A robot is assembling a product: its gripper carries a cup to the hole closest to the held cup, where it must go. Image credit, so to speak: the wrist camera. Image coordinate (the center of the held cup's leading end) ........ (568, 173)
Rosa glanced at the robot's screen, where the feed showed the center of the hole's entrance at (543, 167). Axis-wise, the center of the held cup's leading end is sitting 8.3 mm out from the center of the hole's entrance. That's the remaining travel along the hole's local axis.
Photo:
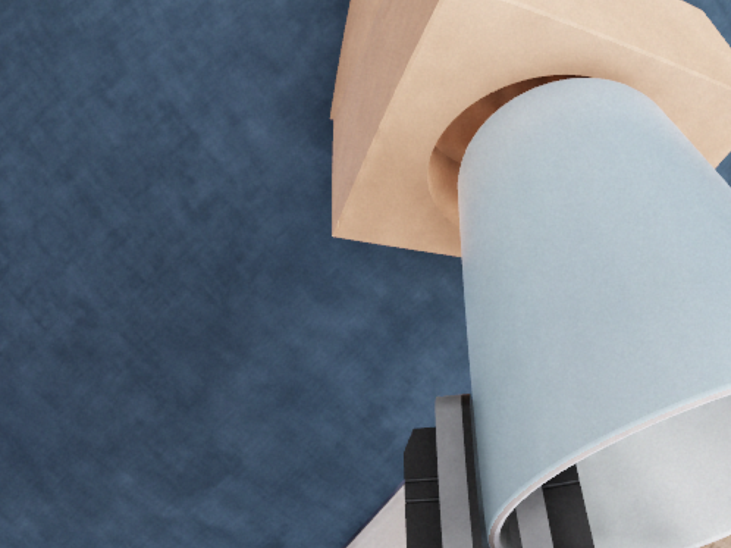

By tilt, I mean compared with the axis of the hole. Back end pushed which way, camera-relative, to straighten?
Away from the camera.
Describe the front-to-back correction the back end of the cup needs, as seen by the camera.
Leaning away from the camera
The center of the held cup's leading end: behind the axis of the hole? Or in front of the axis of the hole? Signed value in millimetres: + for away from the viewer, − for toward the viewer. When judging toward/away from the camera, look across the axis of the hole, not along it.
-3.4
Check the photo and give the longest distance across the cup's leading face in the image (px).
220
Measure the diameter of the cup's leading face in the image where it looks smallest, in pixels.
170
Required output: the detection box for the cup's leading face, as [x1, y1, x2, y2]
[458, 75, 671, 253]
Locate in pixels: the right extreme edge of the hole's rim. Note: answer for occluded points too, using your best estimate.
(652, 131)
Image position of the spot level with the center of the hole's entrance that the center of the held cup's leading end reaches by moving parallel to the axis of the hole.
(561, 154)
